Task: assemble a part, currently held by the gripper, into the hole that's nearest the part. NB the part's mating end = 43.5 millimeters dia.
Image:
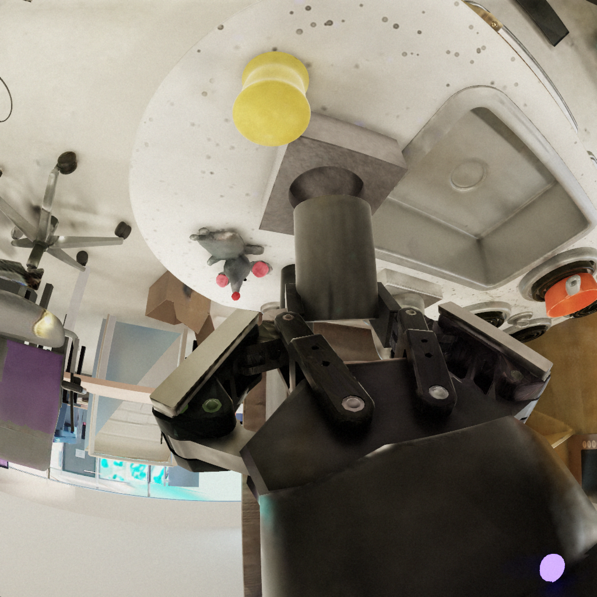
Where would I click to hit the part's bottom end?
[332, 210]

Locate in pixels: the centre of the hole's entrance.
[327, 195]

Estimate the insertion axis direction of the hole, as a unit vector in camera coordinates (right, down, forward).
[-0.01, -0.90, 0.43]

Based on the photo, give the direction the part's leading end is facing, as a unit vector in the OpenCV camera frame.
[-0.04, -0.99, 0.10]

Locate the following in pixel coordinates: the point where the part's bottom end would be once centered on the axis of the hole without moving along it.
[328, 210]

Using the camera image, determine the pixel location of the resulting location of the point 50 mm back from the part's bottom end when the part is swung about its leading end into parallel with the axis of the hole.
[338, 289]

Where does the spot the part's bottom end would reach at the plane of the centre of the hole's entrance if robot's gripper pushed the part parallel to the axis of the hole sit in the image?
[330, 195]

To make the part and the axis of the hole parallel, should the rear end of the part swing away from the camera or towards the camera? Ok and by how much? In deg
Towards, 20°

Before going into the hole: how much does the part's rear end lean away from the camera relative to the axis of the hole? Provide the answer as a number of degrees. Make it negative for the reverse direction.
20
